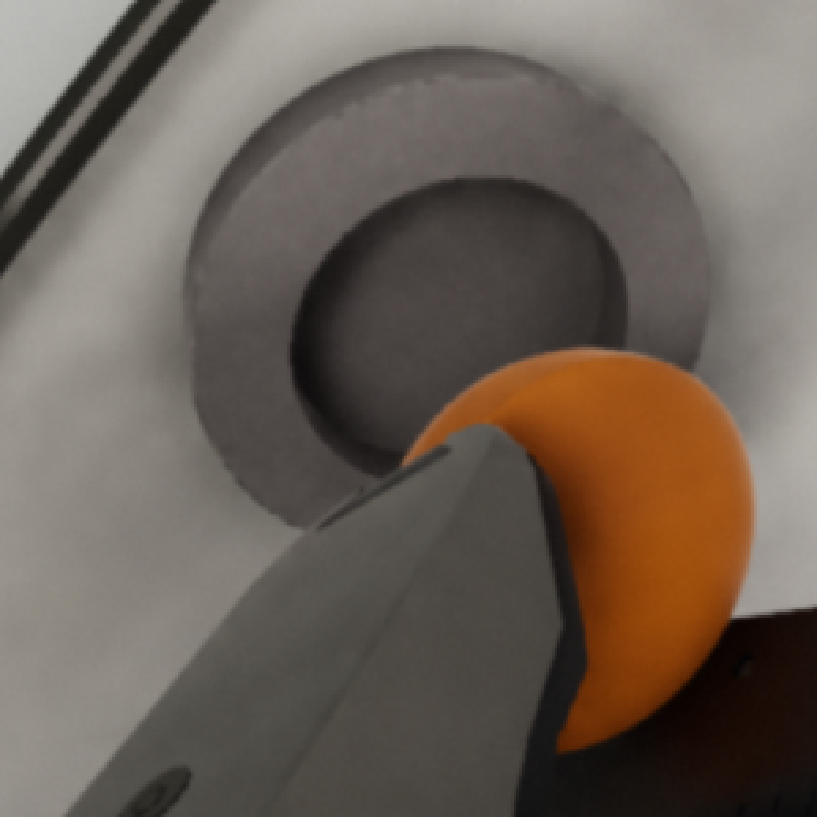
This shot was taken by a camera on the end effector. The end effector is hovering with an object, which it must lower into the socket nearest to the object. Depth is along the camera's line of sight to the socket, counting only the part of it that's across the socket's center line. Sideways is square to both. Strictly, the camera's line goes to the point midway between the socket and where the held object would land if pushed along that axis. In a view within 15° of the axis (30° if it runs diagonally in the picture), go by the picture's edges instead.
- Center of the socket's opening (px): (466, 343)
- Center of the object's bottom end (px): (547, 538)
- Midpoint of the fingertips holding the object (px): (565, 526)
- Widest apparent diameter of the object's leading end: 389 px
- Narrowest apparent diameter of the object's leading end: 302 px
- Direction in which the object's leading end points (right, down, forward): [-0.46, -0.05, 0.89]
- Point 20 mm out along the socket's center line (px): (534, 457)
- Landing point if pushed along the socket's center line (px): (448, 359)
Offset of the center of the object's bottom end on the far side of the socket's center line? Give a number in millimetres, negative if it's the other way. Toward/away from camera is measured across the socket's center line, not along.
1
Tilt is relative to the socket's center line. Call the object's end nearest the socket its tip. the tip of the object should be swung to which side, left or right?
right
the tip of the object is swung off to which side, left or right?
left
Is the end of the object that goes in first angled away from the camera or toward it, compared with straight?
away
